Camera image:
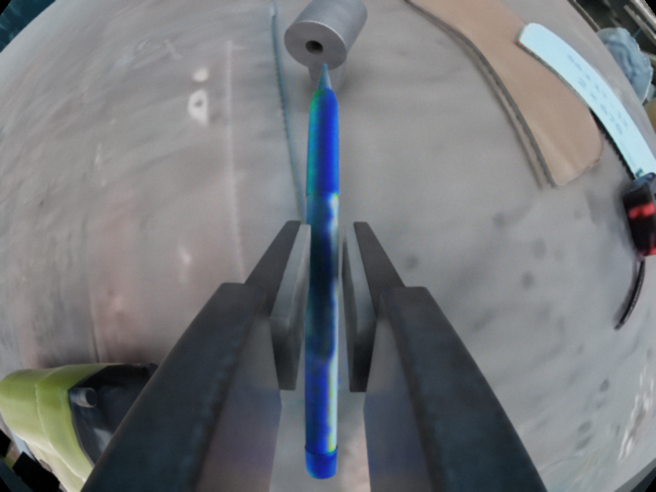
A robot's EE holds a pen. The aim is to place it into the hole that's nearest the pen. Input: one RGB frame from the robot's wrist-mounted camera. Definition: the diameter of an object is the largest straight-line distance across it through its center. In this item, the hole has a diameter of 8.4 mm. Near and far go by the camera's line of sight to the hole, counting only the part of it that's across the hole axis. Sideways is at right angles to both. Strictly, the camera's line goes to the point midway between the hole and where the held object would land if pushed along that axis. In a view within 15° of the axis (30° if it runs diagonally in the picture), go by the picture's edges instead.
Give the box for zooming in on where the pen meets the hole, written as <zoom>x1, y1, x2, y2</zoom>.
<zoom>290, 30, 390, 130</zoom>
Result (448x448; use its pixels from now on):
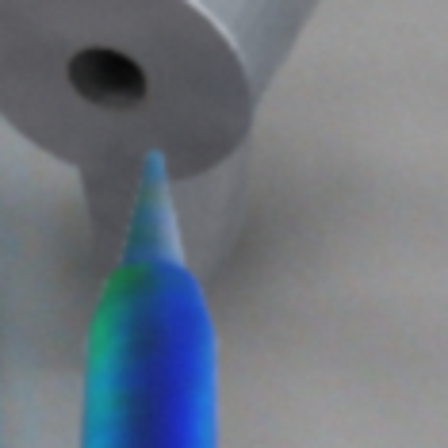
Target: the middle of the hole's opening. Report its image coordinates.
(107, 79)
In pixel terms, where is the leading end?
(153, 155)
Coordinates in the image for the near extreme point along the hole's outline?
(121, 53)
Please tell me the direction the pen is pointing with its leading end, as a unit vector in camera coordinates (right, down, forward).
[0.01, -0.99, 0.15]
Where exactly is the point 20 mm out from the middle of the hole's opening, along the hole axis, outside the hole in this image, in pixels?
(29, 203)
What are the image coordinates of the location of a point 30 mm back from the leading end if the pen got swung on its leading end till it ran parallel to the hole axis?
(34, 375)
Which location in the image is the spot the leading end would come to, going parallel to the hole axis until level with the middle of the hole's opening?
(182, 106)
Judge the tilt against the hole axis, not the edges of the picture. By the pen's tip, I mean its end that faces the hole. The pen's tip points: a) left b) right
a
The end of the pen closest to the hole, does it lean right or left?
It leans left.
